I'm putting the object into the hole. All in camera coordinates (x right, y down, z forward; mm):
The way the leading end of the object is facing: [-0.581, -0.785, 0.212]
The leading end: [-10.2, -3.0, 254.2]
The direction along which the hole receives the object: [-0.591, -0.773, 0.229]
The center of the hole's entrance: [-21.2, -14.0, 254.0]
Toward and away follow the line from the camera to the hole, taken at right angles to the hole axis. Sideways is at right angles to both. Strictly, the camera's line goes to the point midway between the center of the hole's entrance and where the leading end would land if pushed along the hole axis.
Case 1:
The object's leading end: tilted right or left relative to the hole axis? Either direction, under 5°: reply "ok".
ok

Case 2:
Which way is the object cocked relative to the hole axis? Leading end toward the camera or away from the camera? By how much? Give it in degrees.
Toward, 1°

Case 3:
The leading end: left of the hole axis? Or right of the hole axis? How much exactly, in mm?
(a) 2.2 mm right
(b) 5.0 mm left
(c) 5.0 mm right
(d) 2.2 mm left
a

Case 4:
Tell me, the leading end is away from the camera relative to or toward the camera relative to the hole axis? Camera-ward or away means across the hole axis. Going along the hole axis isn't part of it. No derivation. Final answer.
Away
